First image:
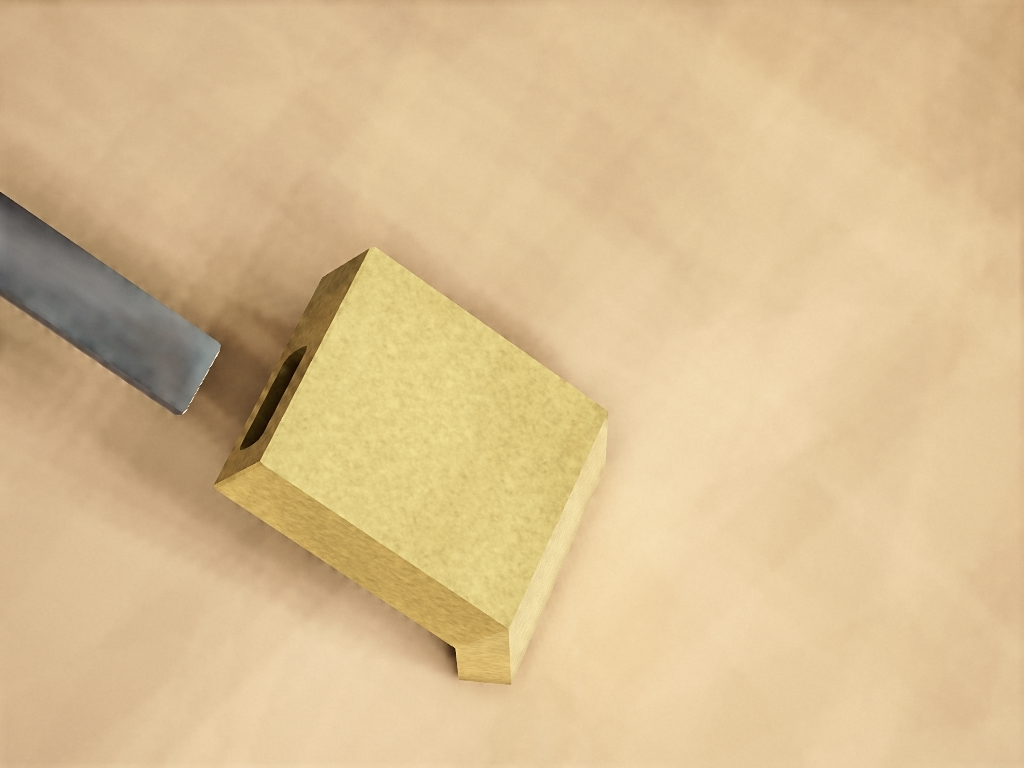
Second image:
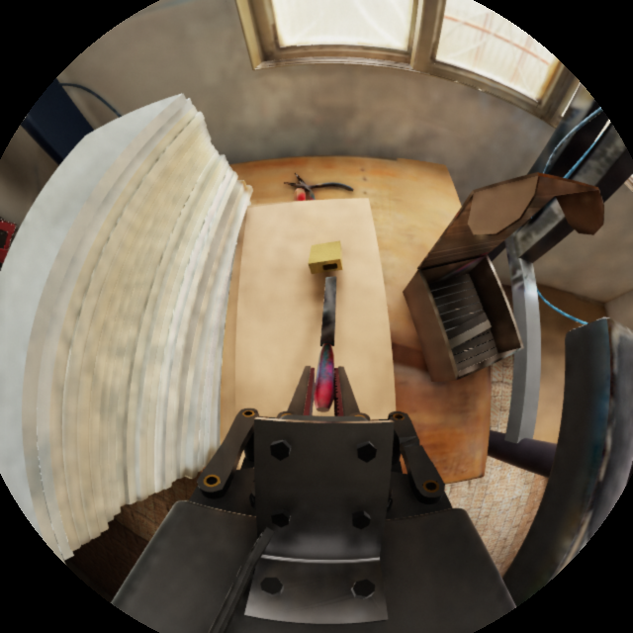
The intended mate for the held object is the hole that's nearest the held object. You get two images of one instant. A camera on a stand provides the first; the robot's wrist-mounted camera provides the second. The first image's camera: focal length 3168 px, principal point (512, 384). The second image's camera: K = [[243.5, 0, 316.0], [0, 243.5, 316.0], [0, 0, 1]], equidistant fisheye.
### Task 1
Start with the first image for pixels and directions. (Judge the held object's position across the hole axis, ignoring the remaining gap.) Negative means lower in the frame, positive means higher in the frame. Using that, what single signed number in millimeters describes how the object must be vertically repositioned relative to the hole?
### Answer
+3.9 mm
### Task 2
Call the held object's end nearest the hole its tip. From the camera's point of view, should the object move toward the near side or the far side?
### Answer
Toward the near side.
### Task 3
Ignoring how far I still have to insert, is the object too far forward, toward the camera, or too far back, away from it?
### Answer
It's too far back.
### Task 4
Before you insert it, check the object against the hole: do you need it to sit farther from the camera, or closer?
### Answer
Closer
